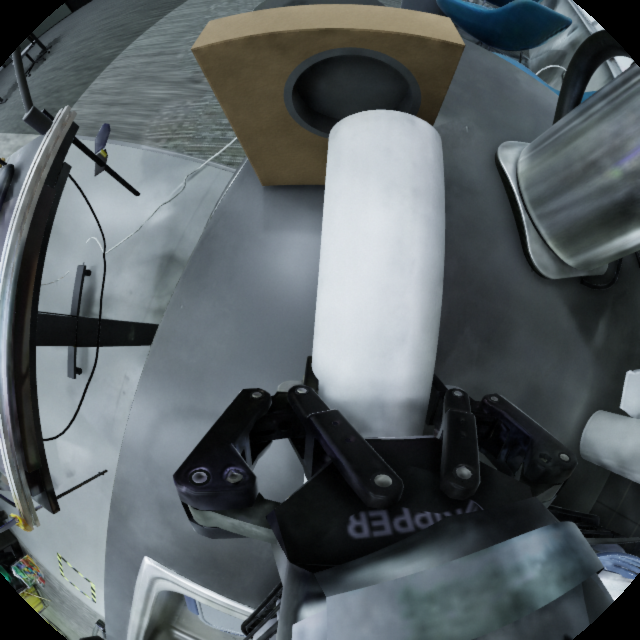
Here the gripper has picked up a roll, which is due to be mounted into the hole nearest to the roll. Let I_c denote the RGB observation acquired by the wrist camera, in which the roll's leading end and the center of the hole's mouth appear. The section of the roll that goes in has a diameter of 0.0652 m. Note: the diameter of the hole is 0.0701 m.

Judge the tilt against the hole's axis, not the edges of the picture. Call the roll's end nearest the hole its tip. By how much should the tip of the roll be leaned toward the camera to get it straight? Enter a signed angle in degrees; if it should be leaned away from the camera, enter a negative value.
-8°
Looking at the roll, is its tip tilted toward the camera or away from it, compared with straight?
toward
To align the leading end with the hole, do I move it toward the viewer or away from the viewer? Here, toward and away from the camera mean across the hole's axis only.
toward
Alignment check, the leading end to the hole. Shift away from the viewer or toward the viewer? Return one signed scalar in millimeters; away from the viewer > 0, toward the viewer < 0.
-13
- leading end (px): [385, 142]
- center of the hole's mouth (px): [352, 101]
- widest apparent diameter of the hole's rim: 121 px
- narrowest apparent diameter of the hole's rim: 82 px
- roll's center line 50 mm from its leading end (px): [383, 221]
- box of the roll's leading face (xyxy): [328, 108, 441, 167]
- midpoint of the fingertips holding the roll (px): [364, 370]
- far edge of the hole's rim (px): [356, 137]
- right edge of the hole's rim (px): [412, 102]
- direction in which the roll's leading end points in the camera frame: [0.07, -0.99, -0.08]
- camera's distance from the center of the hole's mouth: 17.9 cm
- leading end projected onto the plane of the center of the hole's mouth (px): [383, 116]
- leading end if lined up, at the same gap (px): [352, 127]
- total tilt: 8°
